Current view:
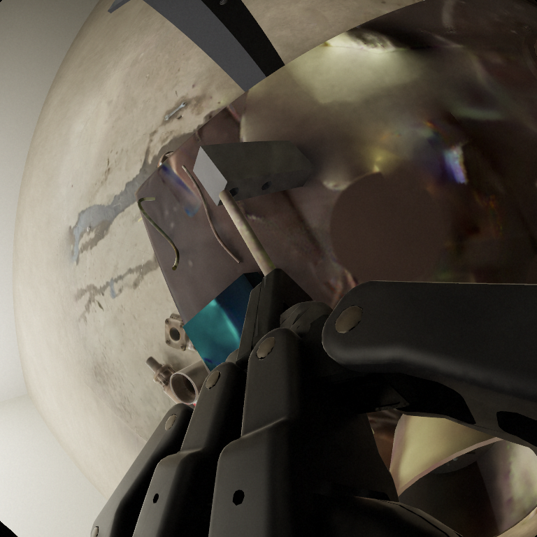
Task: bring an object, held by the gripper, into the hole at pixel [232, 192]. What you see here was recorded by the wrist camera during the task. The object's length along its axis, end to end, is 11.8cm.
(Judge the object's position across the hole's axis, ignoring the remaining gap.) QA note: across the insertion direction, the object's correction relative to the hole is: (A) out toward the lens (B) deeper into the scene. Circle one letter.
B
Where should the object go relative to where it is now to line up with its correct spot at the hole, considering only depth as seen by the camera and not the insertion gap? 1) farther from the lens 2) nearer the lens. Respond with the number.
1
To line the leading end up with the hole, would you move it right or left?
Right
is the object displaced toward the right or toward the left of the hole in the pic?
toward the left
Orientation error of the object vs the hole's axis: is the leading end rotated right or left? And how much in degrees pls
Right, 3.4°
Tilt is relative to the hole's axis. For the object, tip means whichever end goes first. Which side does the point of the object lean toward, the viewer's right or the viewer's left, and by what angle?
The viewer's right, 3.4°
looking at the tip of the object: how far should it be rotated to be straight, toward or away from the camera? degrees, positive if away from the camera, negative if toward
-10.4°
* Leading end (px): (224, 193)
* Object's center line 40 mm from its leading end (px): (263, 260)
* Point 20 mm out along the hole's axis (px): (253, 220)
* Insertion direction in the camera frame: [-0.56, -0.80, 0.21]
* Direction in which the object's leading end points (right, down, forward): [-0.47, -0.80, 0.38]
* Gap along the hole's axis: 5.4 mm
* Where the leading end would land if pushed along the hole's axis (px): (218, 186)
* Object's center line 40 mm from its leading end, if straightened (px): (272, 261)
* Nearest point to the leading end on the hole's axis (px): (238, 199)
